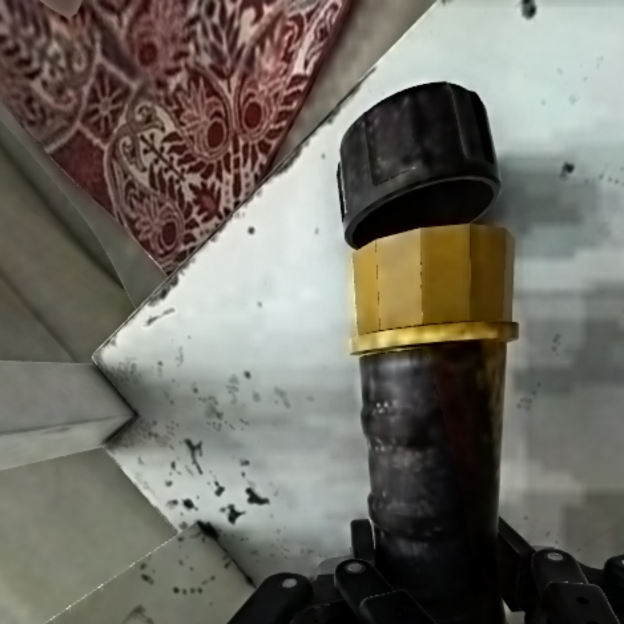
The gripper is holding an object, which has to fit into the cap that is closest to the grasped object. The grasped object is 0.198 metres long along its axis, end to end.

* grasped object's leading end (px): (429, 252)
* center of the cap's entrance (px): (420, 220)
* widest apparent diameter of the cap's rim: 149 px
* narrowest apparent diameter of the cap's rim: 53 px
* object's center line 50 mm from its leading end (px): (432, 427)
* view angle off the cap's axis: 71°
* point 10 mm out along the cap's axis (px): (425, 252)
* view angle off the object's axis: 77°
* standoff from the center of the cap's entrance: 17.3 mm
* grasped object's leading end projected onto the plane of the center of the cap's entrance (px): (418, 184)
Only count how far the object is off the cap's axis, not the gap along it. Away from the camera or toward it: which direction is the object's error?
Toward the camera.
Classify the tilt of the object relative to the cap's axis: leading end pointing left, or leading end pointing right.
right
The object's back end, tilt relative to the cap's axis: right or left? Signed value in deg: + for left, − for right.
9
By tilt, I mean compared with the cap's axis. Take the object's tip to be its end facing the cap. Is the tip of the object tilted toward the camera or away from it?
toward
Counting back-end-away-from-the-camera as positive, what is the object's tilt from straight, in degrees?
2 degrees
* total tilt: 9°
